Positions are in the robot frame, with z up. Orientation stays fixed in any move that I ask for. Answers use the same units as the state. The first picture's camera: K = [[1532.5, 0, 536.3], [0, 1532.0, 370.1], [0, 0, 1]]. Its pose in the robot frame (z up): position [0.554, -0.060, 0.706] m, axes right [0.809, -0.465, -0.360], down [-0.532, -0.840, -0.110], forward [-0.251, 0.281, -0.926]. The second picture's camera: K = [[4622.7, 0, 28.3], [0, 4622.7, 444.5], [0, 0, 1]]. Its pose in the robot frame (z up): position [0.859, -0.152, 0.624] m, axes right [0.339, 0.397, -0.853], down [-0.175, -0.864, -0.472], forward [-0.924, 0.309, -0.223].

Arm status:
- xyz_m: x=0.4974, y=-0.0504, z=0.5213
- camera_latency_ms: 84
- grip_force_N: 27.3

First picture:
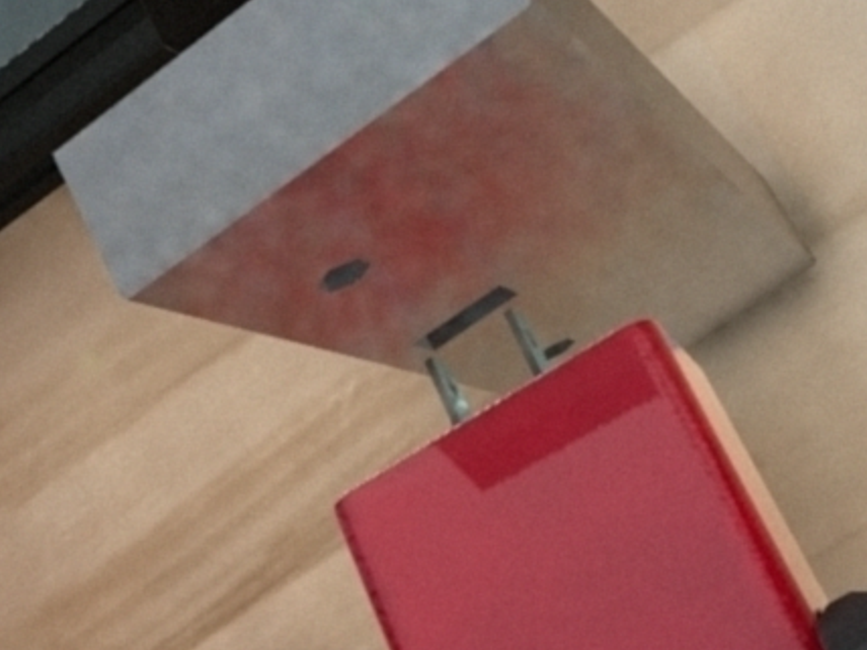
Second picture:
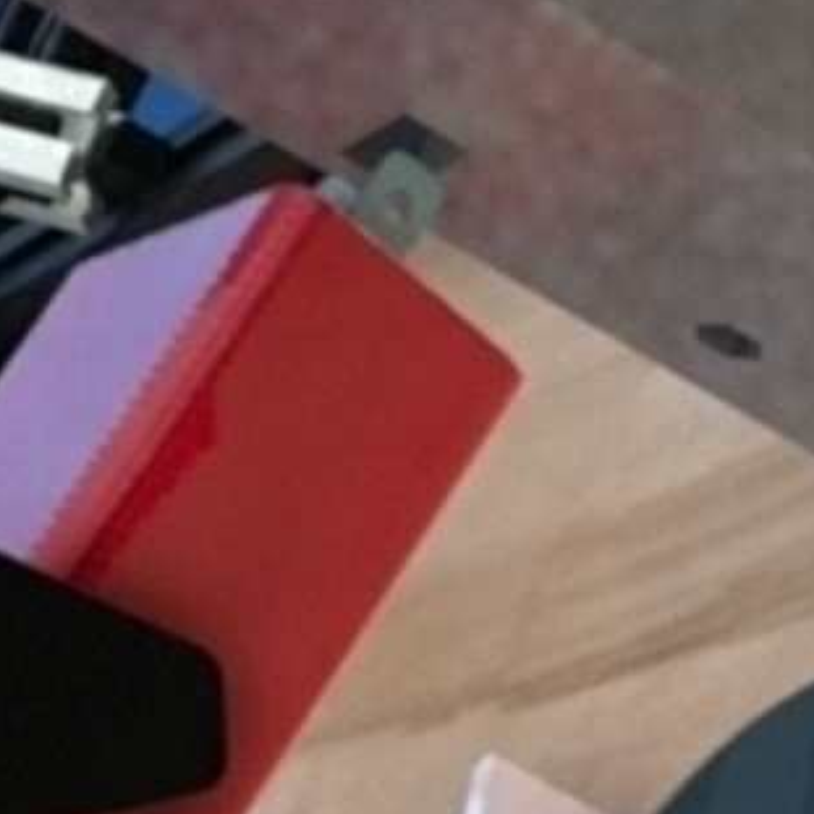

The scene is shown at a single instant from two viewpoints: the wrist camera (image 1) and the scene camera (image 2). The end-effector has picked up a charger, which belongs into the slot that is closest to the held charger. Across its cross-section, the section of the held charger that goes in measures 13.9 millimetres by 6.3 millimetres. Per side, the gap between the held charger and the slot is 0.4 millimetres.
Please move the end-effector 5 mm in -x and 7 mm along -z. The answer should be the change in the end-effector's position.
x=-0.0050, y=0.0000, z=-0.0070
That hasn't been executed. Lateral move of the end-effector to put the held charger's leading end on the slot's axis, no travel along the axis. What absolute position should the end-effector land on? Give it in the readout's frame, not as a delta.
x=0.4975, y=-0.0504, z=0.5208
